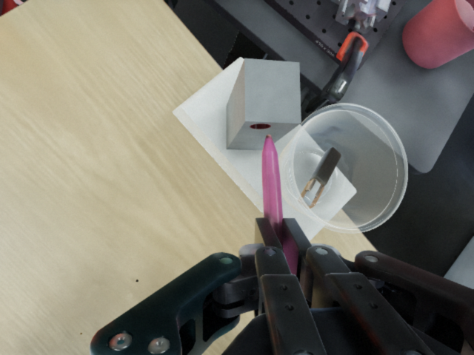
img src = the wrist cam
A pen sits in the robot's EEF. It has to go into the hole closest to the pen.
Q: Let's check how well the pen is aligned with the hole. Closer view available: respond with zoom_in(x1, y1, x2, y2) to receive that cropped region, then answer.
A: zoom_in(210, 90, 310, 190)
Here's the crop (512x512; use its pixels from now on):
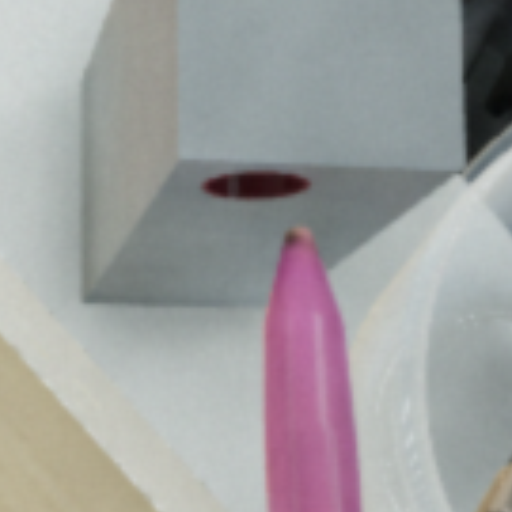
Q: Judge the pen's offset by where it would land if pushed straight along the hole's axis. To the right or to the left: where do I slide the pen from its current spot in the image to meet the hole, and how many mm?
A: To the left, 5.1 mm
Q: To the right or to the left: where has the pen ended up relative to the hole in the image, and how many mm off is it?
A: To the right, 5.1 mm
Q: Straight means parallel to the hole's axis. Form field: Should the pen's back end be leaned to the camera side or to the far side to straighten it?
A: The back end should be leaned 15° to the far side.
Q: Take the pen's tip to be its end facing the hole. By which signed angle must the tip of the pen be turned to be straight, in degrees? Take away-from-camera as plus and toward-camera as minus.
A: -15°
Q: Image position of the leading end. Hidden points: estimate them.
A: (298, 229)
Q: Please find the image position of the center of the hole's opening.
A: (255, 186)
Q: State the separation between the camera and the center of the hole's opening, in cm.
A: 19.7 cm
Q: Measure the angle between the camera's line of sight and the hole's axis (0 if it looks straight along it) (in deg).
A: 74 degrees
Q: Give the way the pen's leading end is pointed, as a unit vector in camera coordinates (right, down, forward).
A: [-0.01, -0.93, 0.36]
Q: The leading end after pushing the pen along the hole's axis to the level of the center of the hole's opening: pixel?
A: (297, 184)
